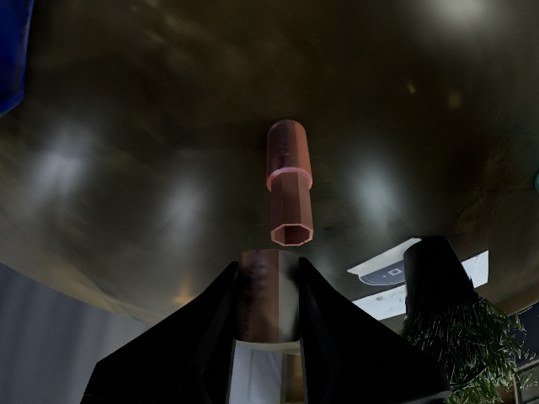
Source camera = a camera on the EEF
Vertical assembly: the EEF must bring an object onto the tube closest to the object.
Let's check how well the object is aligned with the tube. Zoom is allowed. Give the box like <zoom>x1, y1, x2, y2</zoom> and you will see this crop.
<zoom>160, 170, 340, 350</zoom>
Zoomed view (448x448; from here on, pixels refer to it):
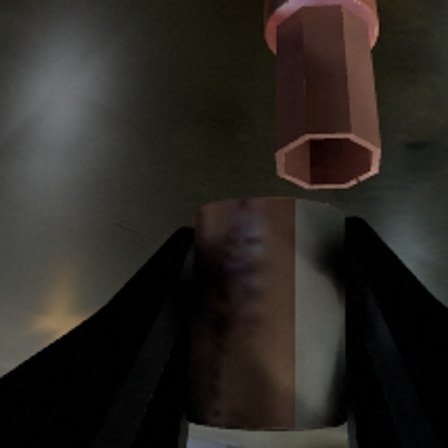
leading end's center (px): (269, 214)
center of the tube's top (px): (328, 163)
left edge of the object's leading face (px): (194, 213)
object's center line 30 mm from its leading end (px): (267, 390)
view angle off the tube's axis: 58°
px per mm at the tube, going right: 5.3
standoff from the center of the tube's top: 12.8 mm
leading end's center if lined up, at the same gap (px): (331, 224)
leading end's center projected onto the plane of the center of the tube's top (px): (270, 152)
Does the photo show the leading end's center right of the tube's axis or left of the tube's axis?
left
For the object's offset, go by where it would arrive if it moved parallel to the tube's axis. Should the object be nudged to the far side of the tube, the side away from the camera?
Yes
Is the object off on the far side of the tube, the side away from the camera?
No
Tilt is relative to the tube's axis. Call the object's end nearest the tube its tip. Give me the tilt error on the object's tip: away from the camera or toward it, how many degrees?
Toward the camera, 14°
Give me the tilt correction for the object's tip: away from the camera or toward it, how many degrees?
Away from the camera, 14°
